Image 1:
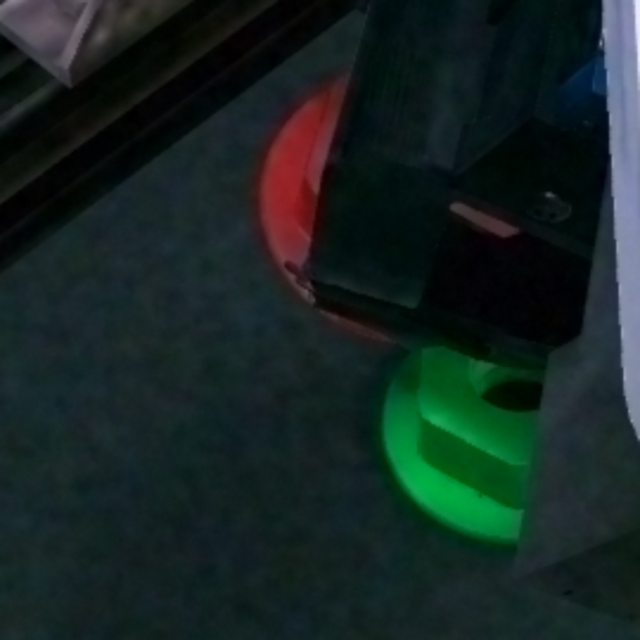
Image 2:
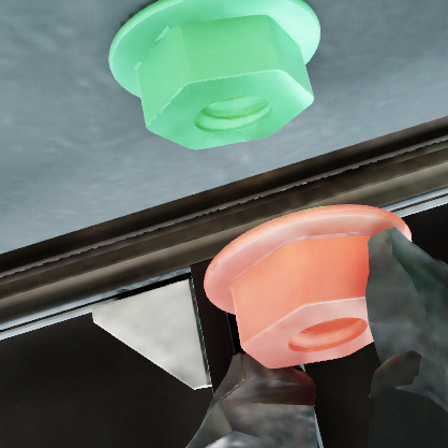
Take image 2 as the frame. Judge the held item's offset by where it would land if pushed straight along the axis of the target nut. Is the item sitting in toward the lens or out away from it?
out
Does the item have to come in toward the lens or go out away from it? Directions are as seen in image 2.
in
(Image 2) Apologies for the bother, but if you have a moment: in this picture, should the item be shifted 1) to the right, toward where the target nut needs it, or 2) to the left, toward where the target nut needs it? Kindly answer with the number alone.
2
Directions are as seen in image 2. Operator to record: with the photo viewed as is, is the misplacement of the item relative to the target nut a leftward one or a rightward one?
Rightward
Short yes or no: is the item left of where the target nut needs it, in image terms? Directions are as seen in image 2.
No
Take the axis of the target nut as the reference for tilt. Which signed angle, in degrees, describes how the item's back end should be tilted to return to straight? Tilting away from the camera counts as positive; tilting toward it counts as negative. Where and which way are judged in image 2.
+15°
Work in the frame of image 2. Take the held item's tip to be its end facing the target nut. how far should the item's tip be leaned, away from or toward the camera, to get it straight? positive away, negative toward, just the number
-15°
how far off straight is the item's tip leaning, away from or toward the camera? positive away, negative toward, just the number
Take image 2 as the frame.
+15°
